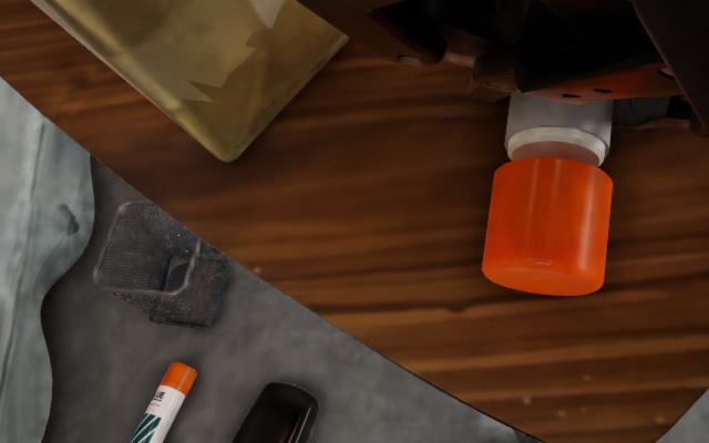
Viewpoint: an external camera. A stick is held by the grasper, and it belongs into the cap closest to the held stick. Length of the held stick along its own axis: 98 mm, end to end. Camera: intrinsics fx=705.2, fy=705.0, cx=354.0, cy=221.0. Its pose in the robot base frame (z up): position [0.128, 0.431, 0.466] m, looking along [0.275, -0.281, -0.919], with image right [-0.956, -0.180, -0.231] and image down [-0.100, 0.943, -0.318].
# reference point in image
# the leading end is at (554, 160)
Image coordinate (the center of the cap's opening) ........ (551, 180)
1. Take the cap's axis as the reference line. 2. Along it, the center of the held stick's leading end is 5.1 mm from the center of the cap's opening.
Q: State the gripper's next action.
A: It's lined up and straight, so guide it straight in.
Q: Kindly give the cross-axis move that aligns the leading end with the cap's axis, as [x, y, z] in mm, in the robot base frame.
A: [0.1, 0.0, 0.0]
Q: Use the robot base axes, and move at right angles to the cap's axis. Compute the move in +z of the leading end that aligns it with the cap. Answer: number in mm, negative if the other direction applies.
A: 0
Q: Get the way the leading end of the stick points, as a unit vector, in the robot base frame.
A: [0.00, 1.00, 0.01]
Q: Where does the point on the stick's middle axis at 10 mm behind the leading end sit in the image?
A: (558, 122)
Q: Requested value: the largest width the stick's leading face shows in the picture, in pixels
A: 97 px
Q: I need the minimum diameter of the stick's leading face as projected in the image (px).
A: 38 px
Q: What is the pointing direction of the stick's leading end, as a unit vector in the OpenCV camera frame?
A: [-0.18, 0.94, -0.29]
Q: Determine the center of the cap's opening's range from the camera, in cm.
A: 17.4 cm
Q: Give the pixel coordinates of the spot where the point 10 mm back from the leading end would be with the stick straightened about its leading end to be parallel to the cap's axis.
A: (558, 122)
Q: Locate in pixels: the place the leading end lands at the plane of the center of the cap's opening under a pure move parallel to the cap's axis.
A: (552, 180)
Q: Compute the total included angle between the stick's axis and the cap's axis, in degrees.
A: 0.6°
